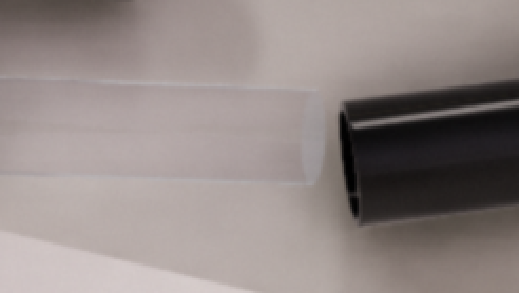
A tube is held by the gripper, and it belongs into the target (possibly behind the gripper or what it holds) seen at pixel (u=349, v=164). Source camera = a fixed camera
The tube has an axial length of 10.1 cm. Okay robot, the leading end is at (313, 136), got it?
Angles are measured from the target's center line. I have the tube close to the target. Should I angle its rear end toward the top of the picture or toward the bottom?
Bottom
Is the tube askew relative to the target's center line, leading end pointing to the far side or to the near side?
far side
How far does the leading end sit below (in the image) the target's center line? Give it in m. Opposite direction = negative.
-0.003
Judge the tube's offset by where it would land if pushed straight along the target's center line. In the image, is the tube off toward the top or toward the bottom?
Top
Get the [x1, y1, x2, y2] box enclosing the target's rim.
[339, 110, 358, 219]
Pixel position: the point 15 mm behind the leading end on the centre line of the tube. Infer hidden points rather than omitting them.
(174, 132)
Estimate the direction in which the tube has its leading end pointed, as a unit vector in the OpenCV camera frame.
[0.97, 0.04, 0.25]
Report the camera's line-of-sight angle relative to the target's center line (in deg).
83.8
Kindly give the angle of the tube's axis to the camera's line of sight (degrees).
75.4
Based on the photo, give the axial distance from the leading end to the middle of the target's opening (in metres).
0.004
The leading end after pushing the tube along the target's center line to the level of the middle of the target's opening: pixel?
(346, 132)
